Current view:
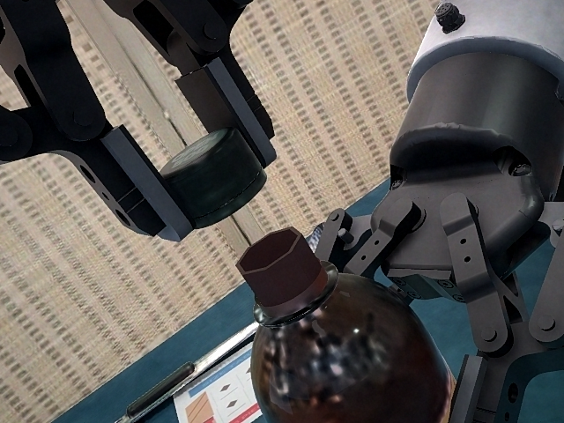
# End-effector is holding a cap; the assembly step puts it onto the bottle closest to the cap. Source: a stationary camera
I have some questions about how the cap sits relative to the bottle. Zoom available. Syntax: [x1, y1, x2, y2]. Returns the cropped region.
[190, 110, 400, 320]
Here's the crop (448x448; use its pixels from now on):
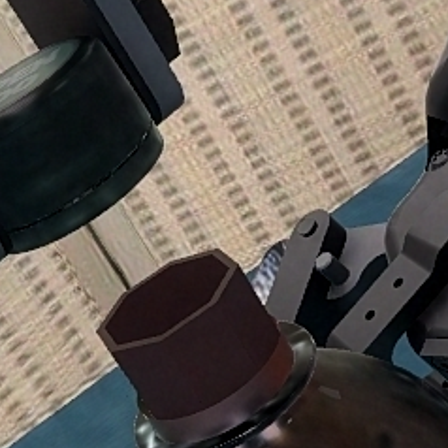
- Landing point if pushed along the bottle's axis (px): [146, 296]
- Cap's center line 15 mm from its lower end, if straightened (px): [25, 108]
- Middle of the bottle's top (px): [165, 298]
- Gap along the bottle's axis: 19.8 mm
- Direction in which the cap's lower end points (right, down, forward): [0.51, 0.78, 0.36]

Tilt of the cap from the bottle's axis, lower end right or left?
Right

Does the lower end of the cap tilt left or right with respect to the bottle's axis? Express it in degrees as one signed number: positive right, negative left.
2

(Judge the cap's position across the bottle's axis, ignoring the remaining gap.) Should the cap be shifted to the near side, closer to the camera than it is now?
Yes

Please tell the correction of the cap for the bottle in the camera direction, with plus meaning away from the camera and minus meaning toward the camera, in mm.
-4.8 mm

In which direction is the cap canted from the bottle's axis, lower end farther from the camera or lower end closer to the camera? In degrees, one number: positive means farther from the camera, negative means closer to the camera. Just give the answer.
0
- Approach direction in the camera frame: [0.49, 0.80, 0.35]
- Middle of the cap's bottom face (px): [79, 192]
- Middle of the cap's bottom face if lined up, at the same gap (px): [97, 192]
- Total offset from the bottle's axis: 5.3 mm
